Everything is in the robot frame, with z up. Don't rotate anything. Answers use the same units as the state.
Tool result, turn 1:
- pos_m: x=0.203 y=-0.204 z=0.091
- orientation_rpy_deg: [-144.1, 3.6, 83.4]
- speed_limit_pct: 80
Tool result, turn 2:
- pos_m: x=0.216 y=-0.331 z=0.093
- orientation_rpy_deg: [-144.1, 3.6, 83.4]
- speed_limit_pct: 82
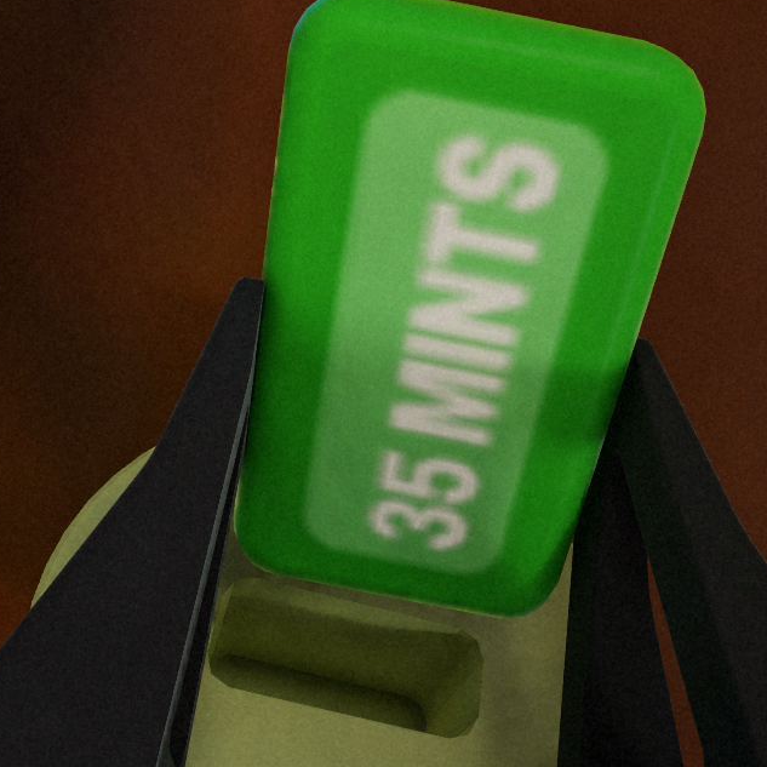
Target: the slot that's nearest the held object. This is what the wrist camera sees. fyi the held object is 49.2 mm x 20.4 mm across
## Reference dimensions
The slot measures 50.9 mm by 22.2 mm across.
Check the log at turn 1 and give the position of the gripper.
x=0.203 y=-0.204 z=0.091
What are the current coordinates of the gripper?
x=0.216 y=-0.331 z=0.093
